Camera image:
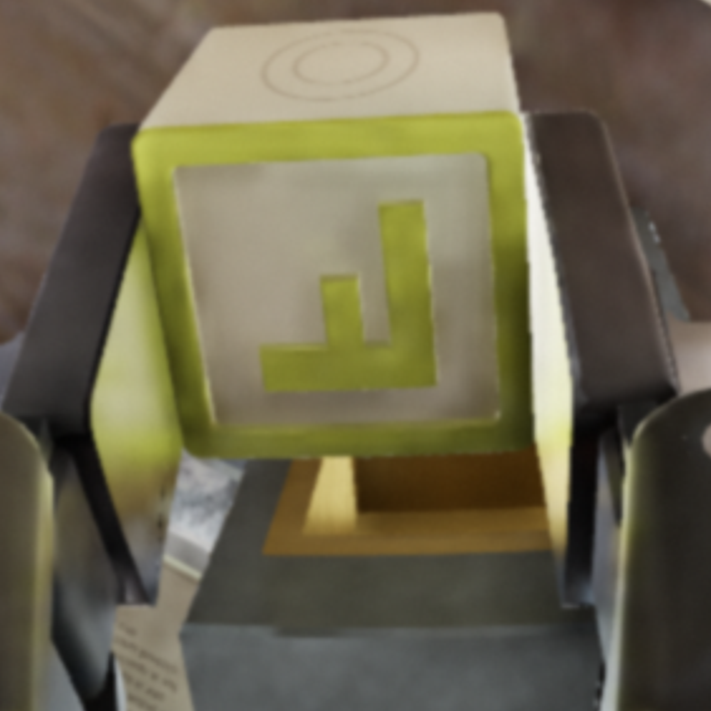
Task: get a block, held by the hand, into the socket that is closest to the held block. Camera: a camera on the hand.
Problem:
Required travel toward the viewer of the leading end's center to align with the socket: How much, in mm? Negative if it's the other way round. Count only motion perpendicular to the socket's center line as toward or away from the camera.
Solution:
-3
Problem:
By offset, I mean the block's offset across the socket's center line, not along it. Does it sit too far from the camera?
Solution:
No.
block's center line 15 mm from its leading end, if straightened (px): x=357, y=209
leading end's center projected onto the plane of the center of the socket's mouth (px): x=378, y=469
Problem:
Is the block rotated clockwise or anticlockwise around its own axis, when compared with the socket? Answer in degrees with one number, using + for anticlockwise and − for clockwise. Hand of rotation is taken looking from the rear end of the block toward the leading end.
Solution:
1.7
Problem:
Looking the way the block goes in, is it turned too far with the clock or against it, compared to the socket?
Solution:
Against it
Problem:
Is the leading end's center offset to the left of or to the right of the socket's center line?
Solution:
left
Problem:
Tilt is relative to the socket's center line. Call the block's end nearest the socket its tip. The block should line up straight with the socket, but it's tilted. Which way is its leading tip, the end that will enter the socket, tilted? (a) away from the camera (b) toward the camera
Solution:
a
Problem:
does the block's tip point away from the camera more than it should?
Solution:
yes
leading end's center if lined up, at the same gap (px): x=470, y=341
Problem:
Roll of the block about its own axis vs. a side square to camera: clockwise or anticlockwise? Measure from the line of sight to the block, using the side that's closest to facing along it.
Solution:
clockwise
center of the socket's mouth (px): x=475, y=446
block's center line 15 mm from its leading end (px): x=357, y=215
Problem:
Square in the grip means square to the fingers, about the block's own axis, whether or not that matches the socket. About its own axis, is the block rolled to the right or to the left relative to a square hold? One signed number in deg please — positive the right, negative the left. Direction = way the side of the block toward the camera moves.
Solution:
-2.5
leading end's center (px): x=369, y=362
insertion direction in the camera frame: [0.07, 0.98, 0.17]
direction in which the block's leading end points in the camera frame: [0.07, 0.96, 0.28]
